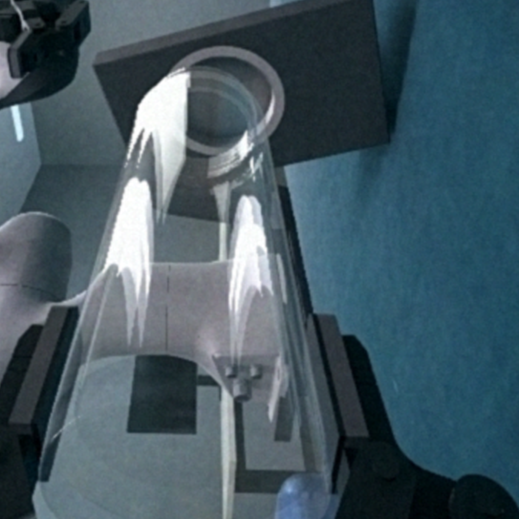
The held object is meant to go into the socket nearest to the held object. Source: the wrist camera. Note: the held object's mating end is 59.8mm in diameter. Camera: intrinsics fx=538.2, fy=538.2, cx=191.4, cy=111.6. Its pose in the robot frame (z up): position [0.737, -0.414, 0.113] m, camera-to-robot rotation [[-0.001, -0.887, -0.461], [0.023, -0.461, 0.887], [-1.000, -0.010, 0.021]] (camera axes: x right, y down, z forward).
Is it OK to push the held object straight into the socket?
Not yet. Swing the held object's back end 3 degrees away from the viewer, pivoting on its leading end. Shift the held object 12.1 mm to the right and 4.9 mm away from the viewer. Then push it straight in.
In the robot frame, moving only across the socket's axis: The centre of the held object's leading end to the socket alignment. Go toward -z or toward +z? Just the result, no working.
-z
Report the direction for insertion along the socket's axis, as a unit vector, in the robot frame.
[0.04, 1.00, 0.00]
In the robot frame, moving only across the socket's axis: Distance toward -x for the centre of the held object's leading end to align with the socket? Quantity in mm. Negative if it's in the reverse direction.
4.5
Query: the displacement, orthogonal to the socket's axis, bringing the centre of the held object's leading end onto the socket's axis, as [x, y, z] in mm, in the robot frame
[-4.5, 0.2, -12.2]
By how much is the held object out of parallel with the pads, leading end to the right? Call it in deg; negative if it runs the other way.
0
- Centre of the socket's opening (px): (221, 104)
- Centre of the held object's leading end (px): (200, 115)
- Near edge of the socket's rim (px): (221, 56)
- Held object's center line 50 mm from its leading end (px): (198, 164)
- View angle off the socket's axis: 29 degrees
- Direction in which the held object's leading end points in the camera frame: [0.03, -0.44, 0.90]
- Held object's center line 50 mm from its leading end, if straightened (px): (199, 169)
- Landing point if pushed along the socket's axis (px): (200, 97)
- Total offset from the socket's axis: 13.0 mm
